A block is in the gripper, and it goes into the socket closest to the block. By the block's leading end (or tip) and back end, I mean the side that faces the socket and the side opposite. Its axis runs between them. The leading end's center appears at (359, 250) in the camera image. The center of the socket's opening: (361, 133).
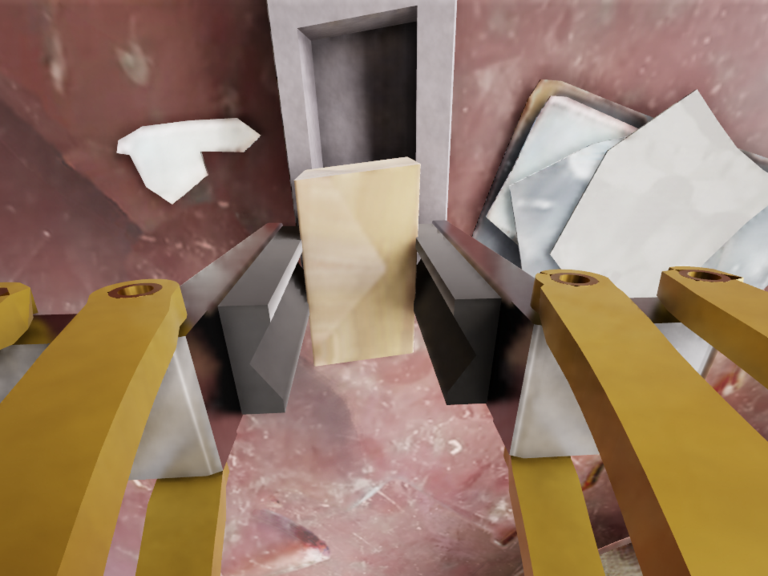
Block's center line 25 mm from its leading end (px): (360, 273)
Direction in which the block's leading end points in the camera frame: [-0.08, -0.53, 0.85]

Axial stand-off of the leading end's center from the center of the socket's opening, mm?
Hard to tell when looking along the axis: probably 0 to 13 mm. A side view would settle it.
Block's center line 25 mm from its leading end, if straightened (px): (348, 272)
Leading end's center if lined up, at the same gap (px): (360, 133)

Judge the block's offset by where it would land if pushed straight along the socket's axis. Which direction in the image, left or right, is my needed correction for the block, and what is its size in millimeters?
Right, 1.7 mm

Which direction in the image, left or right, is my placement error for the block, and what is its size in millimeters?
Left, 1.7 mm

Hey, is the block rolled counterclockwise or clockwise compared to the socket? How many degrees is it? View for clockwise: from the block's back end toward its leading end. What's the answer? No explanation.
Clockwise, 1°

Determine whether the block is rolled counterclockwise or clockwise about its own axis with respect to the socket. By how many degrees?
Clockwise, 1°

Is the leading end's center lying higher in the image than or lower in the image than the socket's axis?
Lower

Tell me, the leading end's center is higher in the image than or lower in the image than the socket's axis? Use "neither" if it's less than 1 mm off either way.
Lower

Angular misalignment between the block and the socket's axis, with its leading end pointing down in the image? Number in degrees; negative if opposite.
-1

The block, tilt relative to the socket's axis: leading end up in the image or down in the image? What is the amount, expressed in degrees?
Up, 1°
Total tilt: 8°
